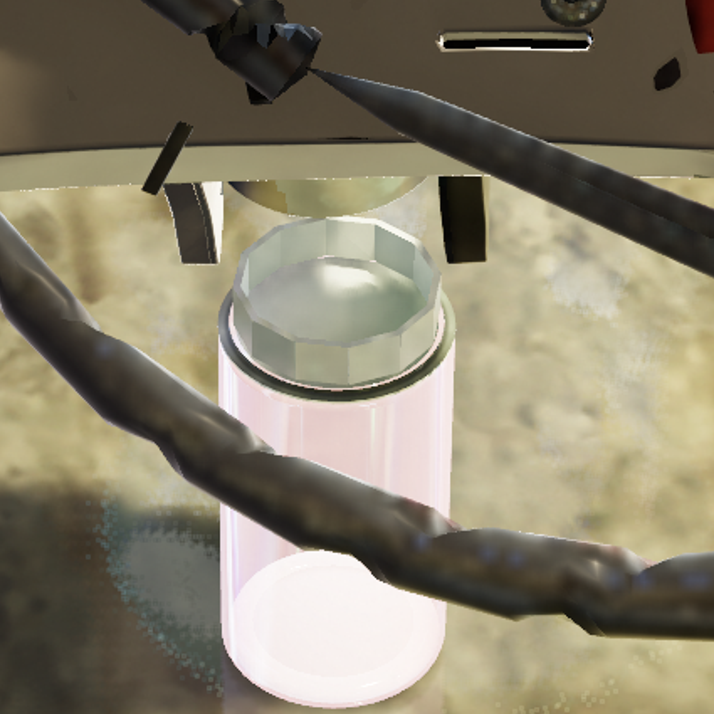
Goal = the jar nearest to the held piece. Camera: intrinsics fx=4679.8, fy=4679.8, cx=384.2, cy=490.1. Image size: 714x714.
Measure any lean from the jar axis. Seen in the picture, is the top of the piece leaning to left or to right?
left

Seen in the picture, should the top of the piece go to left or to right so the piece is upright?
right

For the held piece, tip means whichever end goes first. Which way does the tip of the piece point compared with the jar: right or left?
Right

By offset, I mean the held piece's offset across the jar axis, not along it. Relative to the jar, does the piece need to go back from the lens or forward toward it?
Back from the lens, 2 mm.

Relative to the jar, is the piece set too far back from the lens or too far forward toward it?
Too far forward toward the lens, 2 mm.

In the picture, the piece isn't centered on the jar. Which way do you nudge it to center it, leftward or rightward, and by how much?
Rightward, 1 mm

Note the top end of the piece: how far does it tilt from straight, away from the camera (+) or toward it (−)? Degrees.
-10°

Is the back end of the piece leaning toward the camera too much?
Yes
